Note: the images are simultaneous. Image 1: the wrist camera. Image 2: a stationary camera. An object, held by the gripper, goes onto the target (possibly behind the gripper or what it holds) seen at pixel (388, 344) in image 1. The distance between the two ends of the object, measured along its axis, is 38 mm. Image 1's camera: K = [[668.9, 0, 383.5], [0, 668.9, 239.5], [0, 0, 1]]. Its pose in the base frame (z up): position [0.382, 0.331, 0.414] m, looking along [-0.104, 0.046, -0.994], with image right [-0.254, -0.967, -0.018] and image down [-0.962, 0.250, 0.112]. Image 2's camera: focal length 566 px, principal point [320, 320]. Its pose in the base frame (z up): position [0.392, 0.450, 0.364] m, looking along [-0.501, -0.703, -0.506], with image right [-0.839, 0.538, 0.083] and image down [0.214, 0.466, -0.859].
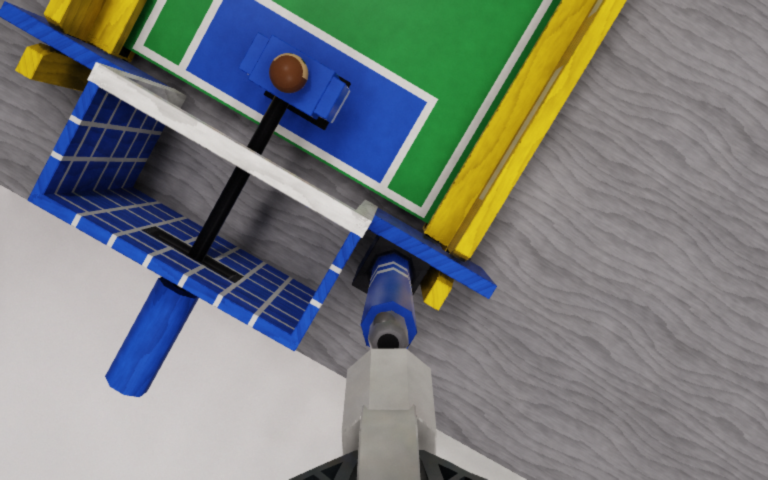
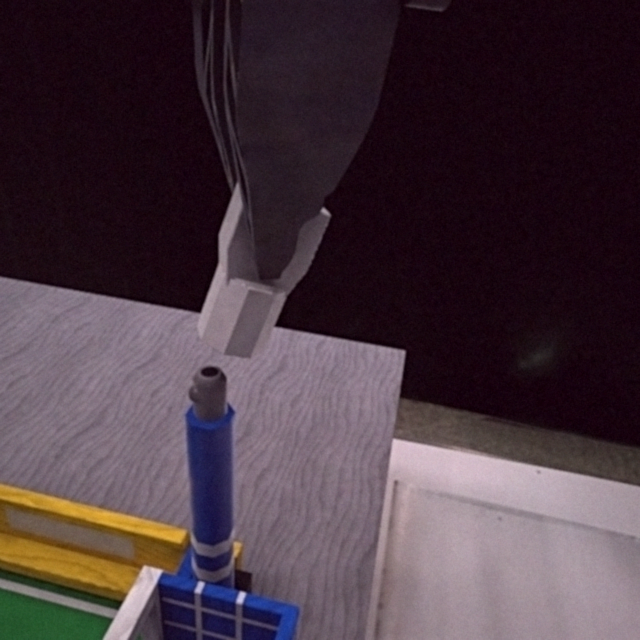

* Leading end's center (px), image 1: [389, 382]
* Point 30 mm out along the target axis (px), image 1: [386, 393]
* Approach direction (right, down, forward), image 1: [0.02, -0.11, 0.99]
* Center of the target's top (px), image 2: [209, 371]
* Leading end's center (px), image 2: [230, 339]
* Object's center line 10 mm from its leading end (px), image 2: [243, 304]
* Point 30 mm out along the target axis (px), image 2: [207, 262]
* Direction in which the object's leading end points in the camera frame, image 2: [-0.38, 0.85, 0.37]
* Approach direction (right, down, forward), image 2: [-0.08, 0.86, 0.51]
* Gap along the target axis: 8.8 mm
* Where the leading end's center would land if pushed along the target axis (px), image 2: [229, 368]
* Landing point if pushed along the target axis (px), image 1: [389, 368]
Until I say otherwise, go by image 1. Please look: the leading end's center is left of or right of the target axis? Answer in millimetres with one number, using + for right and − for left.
0.5
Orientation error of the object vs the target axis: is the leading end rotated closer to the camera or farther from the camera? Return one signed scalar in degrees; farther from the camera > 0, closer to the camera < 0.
-19
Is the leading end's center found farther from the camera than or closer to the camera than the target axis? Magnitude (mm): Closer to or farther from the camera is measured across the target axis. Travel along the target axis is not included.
5.1 mm farther
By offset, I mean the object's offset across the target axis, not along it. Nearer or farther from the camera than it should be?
farther
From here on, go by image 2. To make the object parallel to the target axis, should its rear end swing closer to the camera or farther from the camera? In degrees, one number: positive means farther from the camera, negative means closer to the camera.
-4
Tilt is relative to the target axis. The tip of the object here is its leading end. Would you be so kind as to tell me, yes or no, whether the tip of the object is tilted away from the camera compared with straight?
No
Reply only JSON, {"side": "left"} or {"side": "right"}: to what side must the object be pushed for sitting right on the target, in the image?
{"side": "left"}
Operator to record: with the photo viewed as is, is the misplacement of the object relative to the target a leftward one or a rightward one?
Rightward
